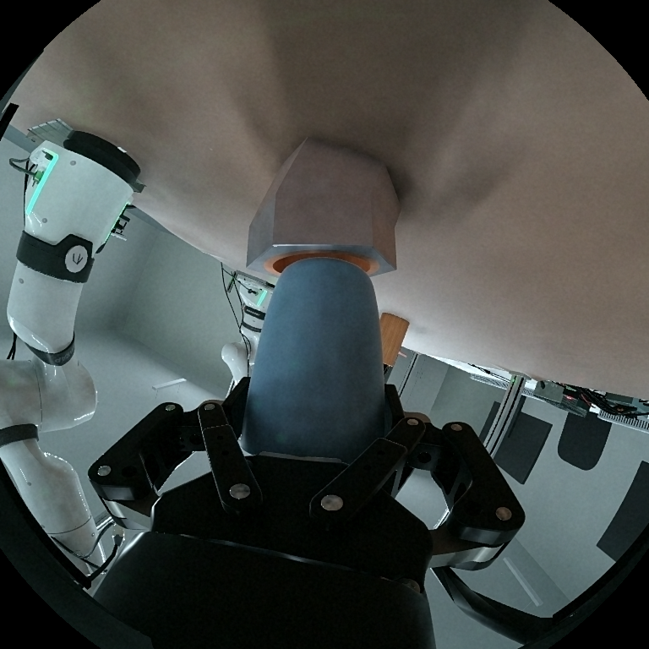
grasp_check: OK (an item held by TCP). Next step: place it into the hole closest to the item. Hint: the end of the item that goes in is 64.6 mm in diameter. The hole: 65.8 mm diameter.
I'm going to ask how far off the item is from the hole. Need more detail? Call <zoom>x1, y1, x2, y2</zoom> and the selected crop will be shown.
<zoom>220, 230, 520, 530</zoom>
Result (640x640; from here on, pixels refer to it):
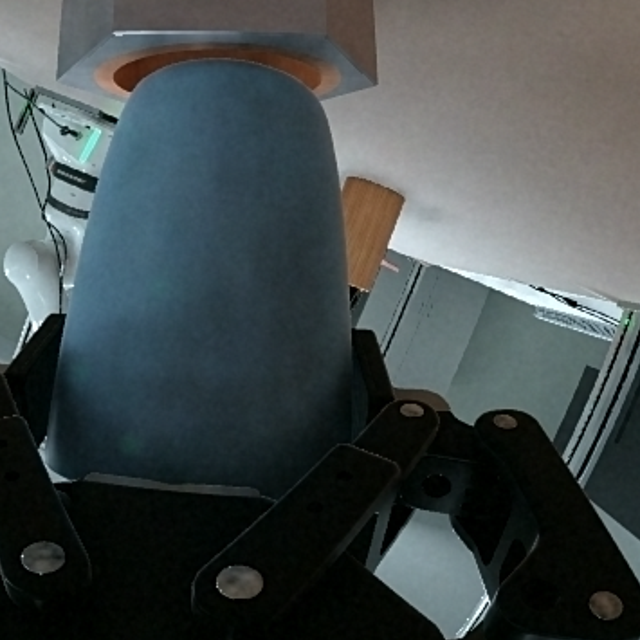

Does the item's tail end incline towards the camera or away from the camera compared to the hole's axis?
towards

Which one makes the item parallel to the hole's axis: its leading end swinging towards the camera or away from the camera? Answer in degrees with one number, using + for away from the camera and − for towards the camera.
-13

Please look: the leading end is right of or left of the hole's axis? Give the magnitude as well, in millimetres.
3.2 mm right

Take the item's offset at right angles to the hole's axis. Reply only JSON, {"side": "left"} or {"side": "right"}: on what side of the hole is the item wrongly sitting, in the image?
{"side": "right"}

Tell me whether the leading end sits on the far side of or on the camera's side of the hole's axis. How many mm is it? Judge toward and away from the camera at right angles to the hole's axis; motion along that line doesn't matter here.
12.2 mm to the camera's side

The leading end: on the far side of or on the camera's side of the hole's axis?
camera's side
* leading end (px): (228, 95)
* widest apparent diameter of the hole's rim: 208 px
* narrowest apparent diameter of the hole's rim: 55 px
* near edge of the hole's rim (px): (216, 49)
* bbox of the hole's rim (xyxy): [113, 49, 322, 104]
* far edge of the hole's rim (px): (218, 104)
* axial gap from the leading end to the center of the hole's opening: 7.4 mm
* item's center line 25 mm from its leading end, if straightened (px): (227, 180)
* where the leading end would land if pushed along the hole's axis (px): (228, 71)
